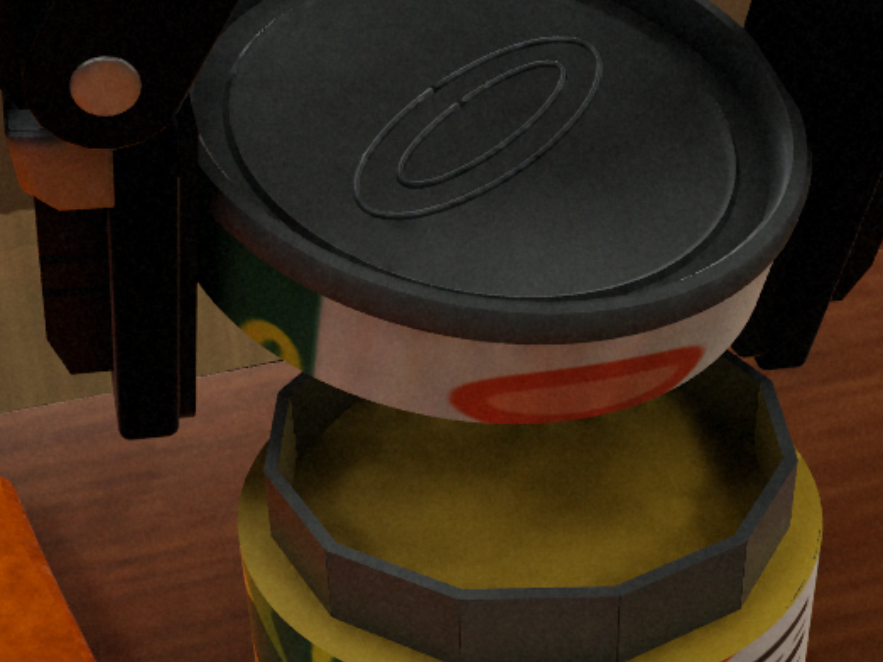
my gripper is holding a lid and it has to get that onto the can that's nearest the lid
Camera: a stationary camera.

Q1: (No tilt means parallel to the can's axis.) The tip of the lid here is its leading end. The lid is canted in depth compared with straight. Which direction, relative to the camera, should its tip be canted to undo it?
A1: Toward the camera

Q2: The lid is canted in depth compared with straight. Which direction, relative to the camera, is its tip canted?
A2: Away from the camera

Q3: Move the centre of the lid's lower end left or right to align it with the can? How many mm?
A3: right, 5.5 mm

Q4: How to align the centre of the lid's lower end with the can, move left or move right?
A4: right

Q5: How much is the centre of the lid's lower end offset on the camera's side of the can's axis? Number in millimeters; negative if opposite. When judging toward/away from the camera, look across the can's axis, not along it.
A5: -11.4

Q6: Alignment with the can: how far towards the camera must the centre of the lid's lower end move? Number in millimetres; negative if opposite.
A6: 11.4

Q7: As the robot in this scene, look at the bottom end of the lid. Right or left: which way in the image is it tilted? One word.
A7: left

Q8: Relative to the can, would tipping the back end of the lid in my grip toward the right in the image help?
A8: No
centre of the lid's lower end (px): [471, 195]
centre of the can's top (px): [526, 424]
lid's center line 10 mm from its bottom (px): [485, 119]
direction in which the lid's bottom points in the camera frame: [-0.14, 0.69, 0.71]
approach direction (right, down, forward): [0.03, 0.85, 0.53]
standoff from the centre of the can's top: 21.4 mm
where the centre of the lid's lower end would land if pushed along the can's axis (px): [475, 366]
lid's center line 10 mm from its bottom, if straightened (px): [469, 106]
